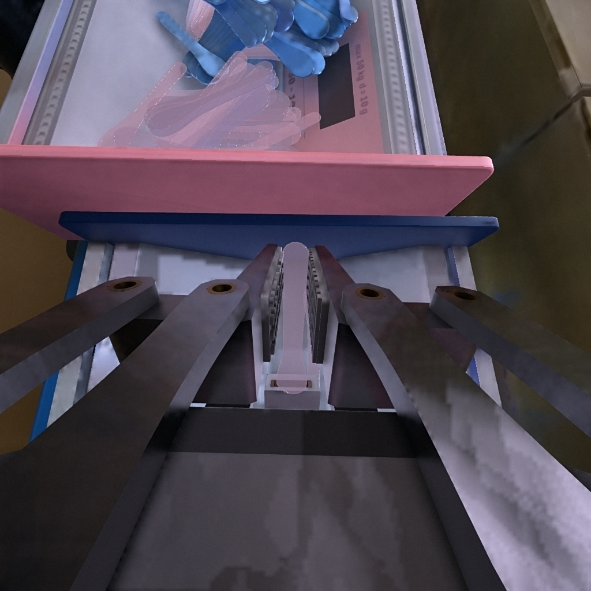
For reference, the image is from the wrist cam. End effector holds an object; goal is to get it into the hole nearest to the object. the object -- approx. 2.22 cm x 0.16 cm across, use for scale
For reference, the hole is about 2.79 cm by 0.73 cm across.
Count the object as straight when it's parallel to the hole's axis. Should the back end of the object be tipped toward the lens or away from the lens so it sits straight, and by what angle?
Away from the lens, 18.0°

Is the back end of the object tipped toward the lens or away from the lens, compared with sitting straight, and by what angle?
Toward the lens, 18.0°

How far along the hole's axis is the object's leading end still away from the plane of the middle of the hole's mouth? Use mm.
1 mm

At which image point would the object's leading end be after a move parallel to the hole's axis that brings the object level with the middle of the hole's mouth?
(291, 394)

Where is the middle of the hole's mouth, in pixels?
(291, 383)

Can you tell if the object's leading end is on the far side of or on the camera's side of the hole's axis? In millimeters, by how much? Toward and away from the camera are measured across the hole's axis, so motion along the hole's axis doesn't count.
Camera's side, 12 mm

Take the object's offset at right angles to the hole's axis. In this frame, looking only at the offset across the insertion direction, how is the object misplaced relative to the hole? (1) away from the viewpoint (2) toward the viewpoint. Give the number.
2

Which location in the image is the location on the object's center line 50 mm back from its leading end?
(292, 350)

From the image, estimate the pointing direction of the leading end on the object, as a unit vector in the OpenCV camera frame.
[-0.03, 0.81, 0.59]

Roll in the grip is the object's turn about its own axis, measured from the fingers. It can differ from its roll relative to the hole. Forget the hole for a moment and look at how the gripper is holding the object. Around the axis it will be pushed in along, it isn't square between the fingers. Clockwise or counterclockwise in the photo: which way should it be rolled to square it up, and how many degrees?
counterclockwise, 5.4 degrees

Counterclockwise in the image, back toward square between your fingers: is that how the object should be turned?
Yes

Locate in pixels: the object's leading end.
(291, 393)

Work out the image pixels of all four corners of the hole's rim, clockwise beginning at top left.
(274, 380), (307, 380), (308, 387), (273, 386)

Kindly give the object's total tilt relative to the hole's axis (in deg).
18.0°
